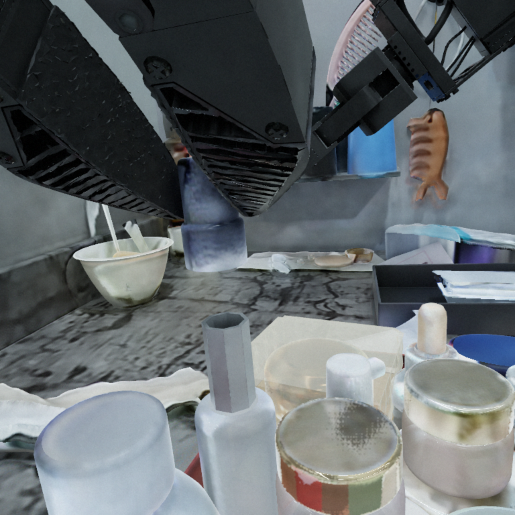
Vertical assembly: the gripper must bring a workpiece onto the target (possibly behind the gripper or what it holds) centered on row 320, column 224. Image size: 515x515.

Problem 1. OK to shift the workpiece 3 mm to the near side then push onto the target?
Yes. It's already straight, so go ahead.

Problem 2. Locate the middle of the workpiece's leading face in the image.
(216,262)

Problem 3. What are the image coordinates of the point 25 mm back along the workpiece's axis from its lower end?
(208,188)

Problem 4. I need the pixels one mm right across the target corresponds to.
2.9

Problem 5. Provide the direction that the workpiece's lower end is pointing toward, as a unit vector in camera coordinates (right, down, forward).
[0.08, 0.96, 0.26]

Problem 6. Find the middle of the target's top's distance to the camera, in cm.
14.4 cm

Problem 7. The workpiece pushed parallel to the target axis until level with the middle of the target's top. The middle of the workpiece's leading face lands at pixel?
(222,317)

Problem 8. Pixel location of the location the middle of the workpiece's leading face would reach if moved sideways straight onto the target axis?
(218,265)
